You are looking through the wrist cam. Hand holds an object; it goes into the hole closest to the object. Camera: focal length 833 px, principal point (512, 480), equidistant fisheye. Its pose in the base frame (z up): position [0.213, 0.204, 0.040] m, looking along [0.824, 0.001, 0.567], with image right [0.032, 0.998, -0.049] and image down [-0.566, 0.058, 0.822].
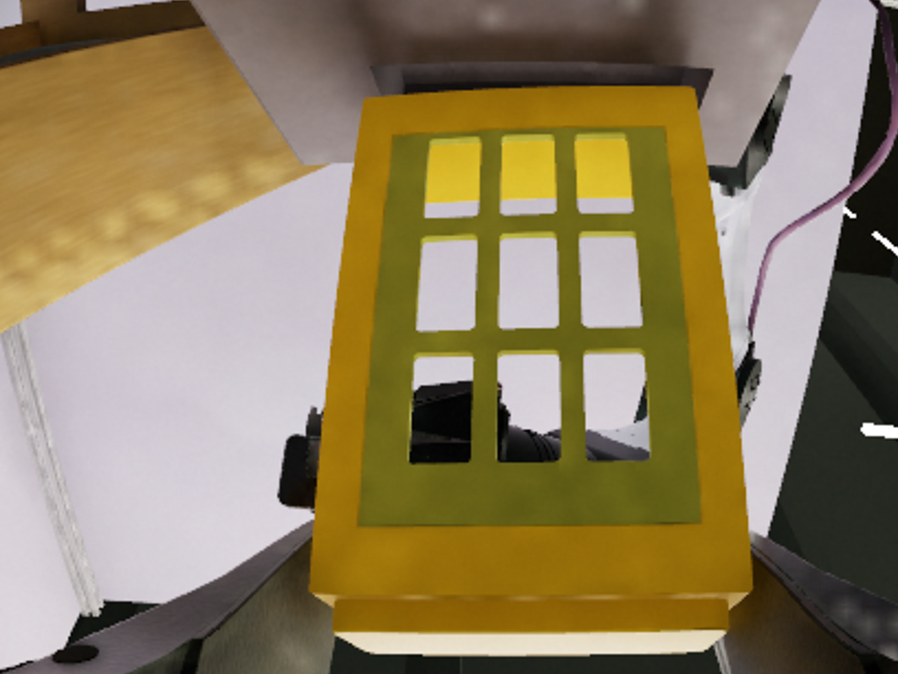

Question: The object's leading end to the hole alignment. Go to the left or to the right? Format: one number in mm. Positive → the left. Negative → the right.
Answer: -2.1

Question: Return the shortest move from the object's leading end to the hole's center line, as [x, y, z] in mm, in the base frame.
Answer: [3.2, 2.2, 2.3]

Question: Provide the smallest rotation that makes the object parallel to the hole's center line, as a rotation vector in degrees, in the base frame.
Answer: [1, 15, 0]

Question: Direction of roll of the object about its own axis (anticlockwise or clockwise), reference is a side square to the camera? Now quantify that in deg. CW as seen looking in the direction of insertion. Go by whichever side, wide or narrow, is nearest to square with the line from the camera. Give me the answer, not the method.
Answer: anticlockwise, 2.9°

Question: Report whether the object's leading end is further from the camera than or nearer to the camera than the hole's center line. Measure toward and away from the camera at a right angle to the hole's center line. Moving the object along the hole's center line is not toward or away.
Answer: nearer

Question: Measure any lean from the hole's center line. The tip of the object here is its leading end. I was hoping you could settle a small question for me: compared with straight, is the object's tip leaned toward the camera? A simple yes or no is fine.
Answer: No

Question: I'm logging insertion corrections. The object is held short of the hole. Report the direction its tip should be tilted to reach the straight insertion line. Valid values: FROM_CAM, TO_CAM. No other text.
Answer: TO_CAM

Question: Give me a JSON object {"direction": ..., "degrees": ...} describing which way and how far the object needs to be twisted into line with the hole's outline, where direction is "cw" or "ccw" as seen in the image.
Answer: {"direction": "cw", "degrees": 1.8}

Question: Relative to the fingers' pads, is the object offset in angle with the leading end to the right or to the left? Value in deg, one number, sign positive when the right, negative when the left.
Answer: 1.1

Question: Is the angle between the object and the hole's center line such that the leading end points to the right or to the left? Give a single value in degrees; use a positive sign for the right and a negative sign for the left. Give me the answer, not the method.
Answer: -0.8

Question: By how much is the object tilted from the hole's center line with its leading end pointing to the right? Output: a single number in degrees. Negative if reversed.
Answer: -0.8

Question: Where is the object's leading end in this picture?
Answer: (530, 144)

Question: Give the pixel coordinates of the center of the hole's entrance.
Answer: (541, 107)

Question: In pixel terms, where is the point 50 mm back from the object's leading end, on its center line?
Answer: (530, 359)

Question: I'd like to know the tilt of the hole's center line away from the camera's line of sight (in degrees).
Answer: 61.3°

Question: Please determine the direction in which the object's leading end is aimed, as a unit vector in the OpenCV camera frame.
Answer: [0.01, -0.95, 0.31]

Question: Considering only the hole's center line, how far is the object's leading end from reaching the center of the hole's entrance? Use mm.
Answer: 11.0 mm

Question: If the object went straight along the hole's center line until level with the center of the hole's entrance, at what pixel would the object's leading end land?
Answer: (531, 98)

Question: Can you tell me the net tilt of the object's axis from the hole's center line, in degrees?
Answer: 15.1°

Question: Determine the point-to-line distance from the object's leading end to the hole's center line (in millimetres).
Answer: 4.5 mm
